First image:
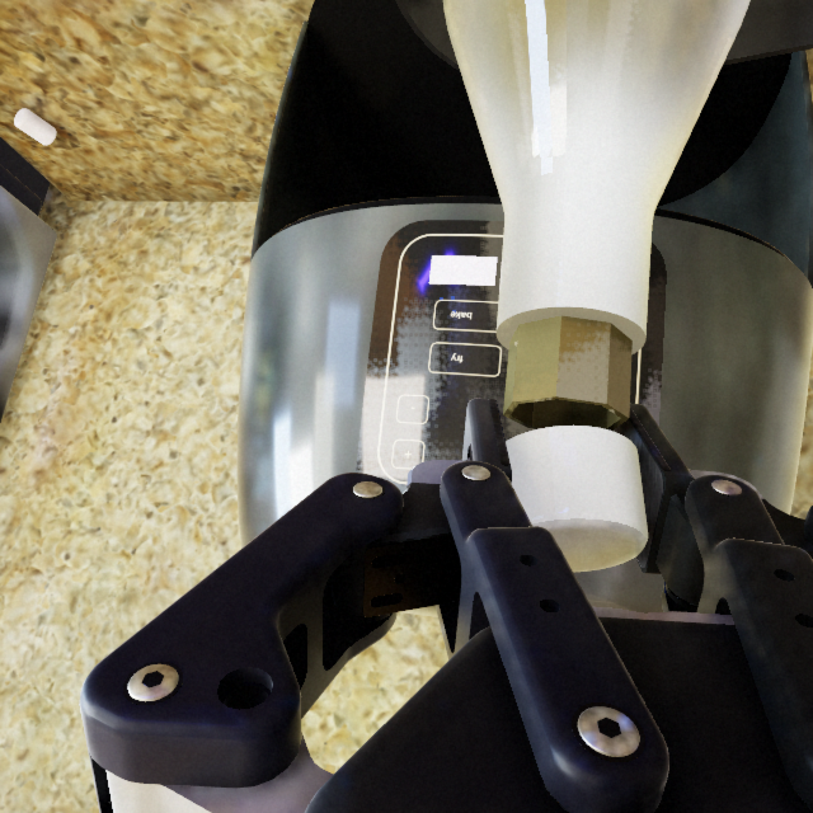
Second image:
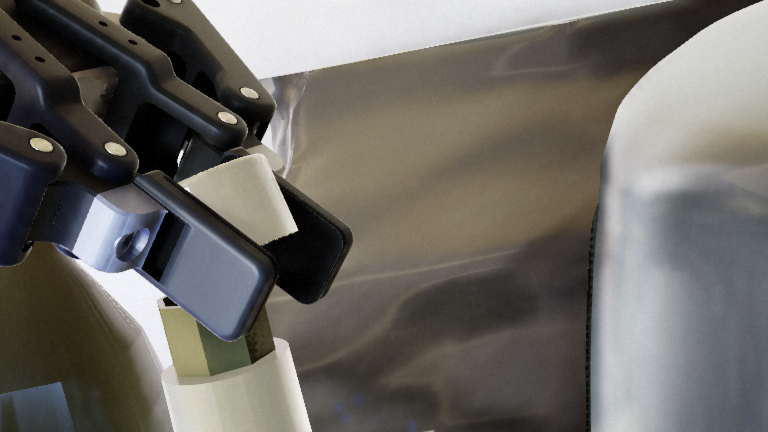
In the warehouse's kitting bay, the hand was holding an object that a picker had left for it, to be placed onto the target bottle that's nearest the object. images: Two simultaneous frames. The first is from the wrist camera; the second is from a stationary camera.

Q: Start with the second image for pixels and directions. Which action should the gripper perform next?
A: Swing the object's back end 8.6 degrees right and 12.9 degrees closer to the camera, pivoting on its leading end. Shift the object 8.6 mm left and 3.9 mm farther from the camera. Then push it straight on.
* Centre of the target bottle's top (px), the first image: [564, 416]
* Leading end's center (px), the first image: [562, 461]
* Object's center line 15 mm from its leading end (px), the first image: [568, 527]
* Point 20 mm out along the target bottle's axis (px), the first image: [558, 513]
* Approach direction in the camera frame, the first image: [0.13, -0.95, 0.29]
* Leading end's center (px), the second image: [236, 256]
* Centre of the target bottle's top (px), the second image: [206, 290]
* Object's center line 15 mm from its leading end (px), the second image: [211, 196]
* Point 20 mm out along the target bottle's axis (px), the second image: [185, 208]
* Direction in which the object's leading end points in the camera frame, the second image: [0.39, 0.92, 0.00]
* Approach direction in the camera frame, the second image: [0.22, 0.95, 0.20]
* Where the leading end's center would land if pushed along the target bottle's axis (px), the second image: [243, 285]
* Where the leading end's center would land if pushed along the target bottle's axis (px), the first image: [564, 429]
